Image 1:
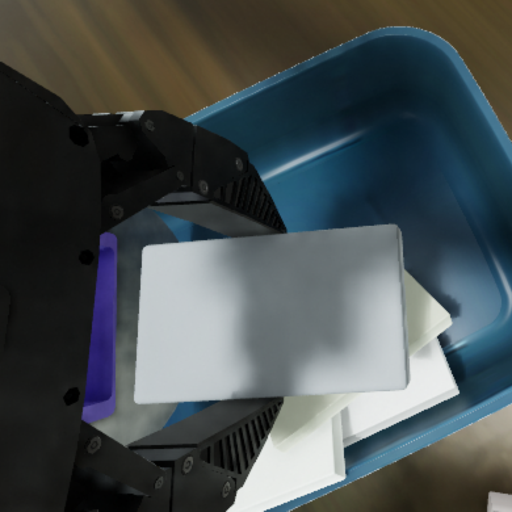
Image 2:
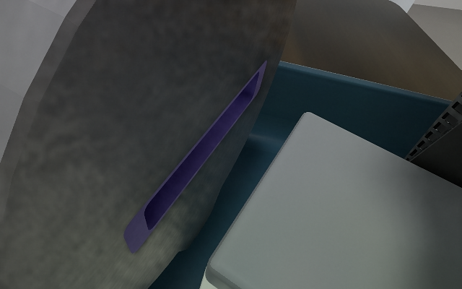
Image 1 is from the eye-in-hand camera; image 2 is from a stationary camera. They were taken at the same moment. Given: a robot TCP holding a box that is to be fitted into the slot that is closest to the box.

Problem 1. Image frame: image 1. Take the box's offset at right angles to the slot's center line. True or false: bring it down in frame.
False
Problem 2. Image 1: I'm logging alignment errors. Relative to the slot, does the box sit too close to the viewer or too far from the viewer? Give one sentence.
It sits too far from the viewer.
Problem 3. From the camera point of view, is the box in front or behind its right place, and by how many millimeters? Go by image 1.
Behind, 5.0 mm
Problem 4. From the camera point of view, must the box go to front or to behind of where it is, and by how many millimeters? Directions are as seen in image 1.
To front, 5.0 mm
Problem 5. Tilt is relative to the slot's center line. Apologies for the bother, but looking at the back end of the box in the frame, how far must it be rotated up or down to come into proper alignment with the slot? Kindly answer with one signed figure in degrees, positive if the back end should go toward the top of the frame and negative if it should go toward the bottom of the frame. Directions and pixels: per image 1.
+3°
